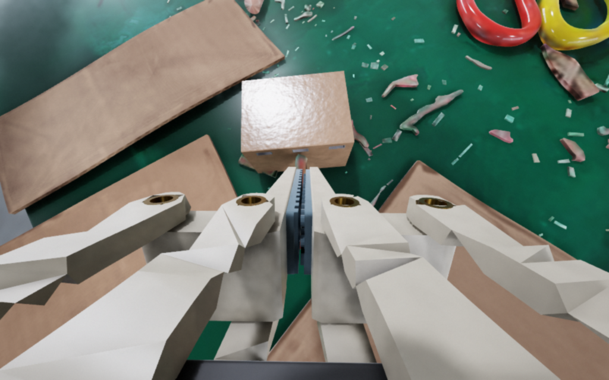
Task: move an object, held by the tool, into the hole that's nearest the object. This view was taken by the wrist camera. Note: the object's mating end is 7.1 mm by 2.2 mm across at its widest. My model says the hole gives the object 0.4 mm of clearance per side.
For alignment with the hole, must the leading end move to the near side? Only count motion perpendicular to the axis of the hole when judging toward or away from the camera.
yes

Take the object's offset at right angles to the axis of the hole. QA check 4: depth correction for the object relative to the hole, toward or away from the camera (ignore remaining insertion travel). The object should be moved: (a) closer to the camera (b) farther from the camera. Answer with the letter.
a

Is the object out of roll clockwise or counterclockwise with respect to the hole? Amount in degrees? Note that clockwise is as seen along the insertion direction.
Unclear from this view: probably between 20 deg clockwise and 18 deg counterclockwise. I'd look again from closer, or from another side.
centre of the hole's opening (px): x=300, y=150
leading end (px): x=300, y=154
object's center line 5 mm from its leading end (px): x=301, y=162
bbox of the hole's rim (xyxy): [293, 148, 307, 152]
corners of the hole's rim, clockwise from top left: x=293, y=149, x=307, y=148, x=307, y=151, x=293, y=152
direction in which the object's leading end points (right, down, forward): [-0.05, -0.97, 0.24]
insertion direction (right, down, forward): [-0.07, -0.96, 0.27]
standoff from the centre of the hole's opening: 1.5 mm
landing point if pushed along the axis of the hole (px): x=300, y=152
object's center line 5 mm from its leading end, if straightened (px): x=301, y=162
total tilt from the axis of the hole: 2 deg
